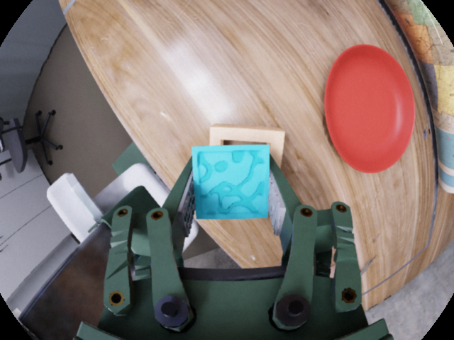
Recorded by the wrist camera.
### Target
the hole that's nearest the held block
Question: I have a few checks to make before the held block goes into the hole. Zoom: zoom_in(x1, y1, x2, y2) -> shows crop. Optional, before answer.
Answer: zoom_in(140, 100, 280, 240)
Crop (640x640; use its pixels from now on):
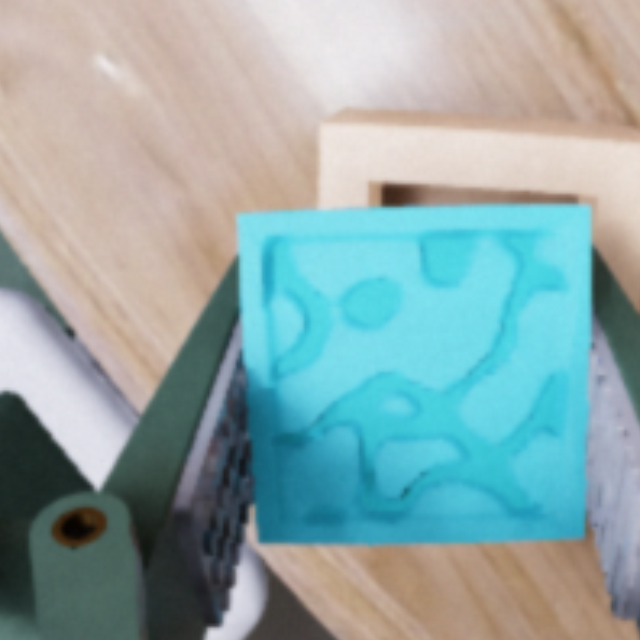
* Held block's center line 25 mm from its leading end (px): (417, 351)
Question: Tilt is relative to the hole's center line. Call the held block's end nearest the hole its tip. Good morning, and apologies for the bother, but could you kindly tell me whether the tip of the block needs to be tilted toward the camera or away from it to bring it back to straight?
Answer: Toward
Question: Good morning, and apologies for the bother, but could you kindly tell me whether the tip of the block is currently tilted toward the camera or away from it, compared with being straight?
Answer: Away
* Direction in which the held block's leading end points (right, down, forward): [0.02, -0.14, 0.99]
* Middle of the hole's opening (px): (476, 297)
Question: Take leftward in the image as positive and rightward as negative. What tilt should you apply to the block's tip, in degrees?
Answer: -3.0°
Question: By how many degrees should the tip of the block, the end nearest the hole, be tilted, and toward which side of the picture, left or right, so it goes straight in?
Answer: 3.0° to the right
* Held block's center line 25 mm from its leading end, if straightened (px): (407, 379)
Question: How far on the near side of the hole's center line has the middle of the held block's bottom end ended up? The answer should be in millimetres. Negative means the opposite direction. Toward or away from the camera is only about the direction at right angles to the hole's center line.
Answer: +1.3
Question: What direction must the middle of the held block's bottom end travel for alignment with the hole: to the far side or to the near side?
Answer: Far side
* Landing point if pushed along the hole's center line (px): (425, 287)
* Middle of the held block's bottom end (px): (417, 329)
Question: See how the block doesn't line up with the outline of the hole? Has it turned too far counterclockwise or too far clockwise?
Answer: counterclockwise
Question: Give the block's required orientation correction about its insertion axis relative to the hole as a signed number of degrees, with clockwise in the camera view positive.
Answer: 4.3°
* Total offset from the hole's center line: 12.3 mm
